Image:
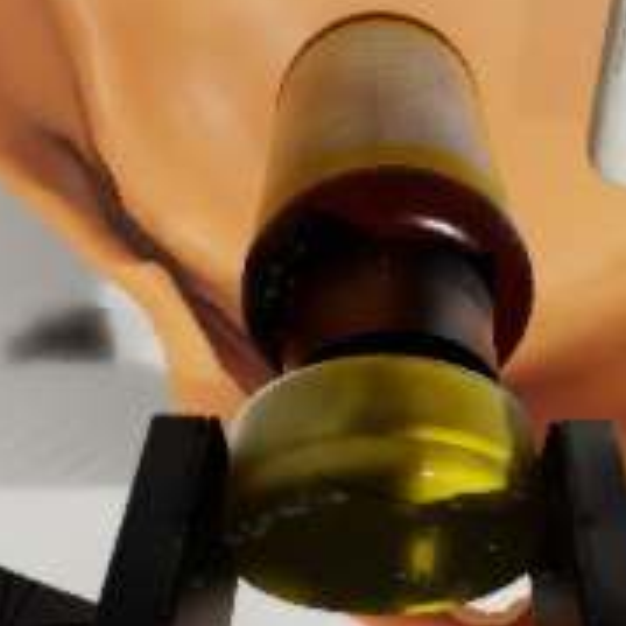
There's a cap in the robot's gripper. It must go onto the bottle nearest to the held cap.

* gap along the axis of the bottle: 9.4 mm
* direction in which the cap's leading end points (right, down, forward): [-0.01, -0.80, 0.60]
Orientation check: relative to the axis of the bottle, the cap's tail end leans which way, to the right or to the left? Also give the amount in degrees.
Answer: 1 deg left
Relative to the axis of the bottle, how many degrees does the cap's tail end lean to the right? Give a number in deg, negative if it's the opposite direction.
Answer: -1
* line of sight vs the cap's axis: 56 deg
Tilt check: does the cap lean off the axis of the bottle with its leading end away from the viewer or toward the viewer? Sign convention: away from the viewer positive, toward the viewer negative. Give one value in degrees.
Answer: -7
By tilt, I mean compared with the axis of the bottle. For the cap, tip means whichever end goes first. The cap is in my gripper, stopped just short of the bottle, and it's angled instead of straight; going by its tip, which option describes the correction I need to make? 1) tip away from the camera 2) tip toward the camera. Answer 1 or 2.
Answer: 1
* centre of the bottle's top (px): (392, 417)
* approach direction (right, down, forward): [-0.02, -0.73, 0.69]
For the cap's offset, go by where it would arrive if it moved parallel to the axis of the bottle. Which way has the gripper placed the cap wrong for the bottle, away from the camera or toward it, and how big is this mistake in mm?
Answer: Toward the camera, 2.7 mm.
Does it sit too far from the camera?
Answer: No.
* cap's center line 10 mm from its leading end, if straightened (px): (383, 516)
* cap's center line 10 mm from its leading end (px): (382, 521)
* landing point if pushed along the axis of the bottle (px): (379, 405)
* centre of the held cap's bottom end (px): (381, 455)
